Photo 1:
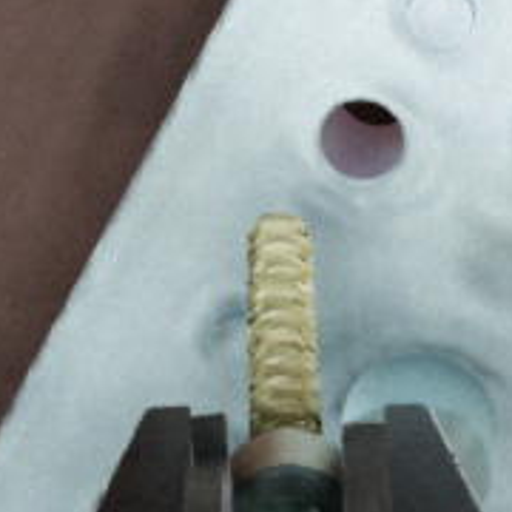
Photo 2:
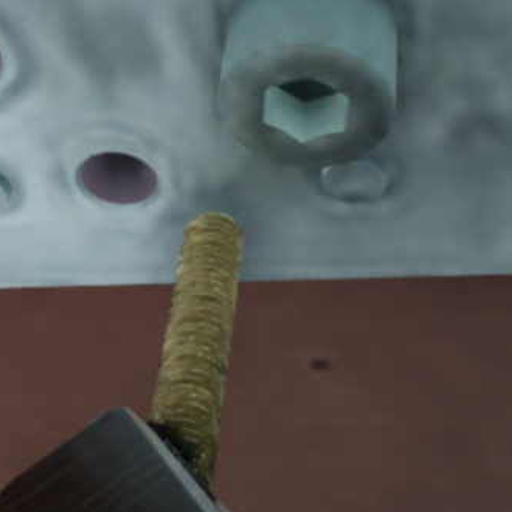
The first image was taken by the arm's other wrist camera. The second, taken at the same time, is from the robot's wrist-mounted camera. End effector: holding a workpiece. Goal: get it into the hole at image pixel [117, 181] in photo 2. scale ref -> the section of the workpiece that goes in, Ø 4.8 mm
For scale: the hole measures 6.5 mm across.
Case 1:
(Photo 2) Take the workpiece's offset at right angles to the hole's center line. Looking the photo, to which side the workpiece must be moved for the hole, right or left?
Left
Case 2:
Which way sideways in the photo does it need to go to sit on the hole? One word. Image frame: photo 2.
left
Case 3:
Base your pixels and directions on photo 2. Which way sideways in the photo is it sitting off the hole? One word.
right
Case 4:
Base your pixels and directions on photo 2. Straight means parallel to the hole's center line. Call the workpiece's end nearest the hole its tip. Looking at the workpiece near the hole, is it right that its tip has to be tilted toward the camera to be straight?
Yes
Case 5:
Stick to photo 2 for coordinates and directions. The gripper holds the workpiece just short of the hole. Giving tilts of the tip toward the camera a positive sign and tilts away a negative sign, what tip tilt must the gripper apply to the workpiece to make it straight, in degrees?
+12°
